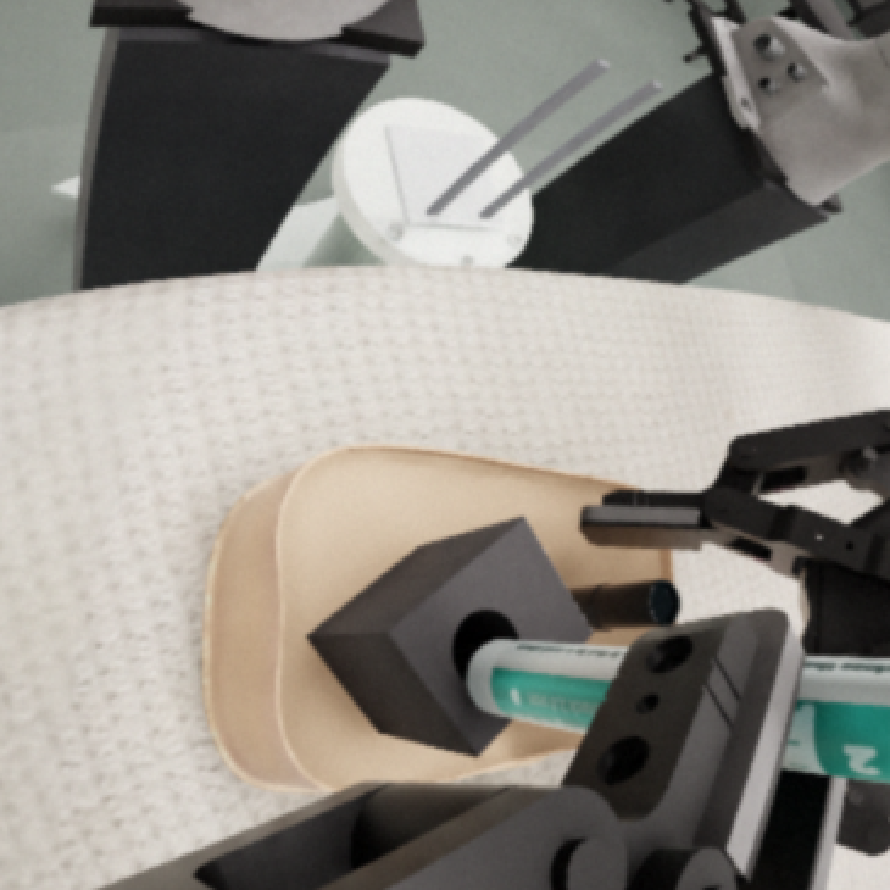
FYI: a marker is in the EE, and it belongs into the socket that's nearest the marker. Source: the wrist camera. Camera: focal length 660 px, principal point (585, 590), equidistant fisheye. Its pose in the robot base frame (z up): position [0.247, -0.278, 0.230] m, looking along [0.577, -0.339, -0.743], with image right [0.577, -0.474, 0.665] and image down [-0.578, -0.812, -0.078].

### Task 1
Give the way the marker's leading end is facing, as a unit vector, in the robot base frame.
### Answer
[0.04, 0.03, -1.00]
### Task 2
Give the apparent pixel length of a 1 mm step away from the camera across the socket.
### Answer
3.8
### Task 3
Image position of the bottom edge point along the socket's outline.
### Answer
(486, 691)
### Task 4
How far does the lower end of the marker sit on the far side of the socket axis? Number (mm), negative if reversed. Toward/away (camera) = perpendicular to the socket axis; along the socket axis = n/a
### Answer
2
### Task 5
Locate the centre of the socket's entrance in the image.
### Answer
(487, 650)
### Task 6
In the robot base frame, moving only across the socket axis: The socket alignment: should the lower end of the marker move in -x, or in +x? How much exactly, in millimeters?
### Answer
2 mm +x
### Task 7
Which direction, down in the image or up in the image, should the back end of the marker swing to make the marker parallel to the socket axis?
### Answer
Up
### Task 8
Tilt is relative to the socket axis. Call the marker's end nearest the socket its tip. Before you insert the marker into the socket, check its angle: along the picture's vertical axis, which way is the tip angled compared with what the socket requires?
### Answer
Up
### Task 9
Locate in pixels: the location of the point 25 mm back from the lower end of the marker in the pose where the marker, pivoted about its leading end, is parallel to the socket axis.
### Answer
(571, 680)
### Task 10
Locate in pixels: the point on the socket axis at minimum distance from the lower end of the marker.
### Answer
(489, 650)
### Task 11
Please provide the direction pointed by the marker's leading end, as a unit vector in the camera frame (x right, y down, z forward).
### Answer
[-0.66, 0.03, 0.75]
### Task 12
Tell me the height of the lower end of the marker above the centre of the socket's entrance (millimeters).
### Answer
1
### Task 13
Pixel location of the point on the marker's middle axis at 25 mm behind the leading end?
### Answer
(570, 686)
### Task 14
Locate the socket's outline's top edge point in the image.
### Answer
(488, 609)
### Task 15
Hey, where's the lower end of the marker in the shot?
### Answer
(498, 676)
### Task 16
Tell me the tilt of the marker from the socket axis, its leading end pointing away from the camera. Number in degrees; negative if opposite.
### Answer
1
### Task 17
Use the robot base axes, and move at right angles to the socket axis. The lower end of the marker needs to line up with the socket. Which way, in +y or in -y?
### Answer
+y
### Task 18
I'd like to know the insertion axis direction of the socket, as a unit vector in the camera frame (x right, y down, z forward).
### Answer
[-0.66, 0.08, 0.74]
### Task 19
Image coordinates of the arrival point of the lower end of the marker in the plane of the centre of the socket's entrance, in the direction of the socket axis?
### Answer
(496, 676)
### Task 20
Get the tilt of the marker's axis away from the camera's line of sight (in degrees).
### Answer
34
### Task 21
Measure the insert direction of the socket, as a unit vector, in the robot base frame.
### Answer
[0.00, 0.00, -1.00]
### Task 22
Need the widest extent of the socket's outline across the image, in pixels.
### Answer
82
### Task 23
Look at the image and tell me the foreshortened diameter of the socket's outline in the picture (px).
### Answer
68
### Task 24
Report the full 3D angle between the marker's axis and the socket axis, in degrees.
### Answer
3
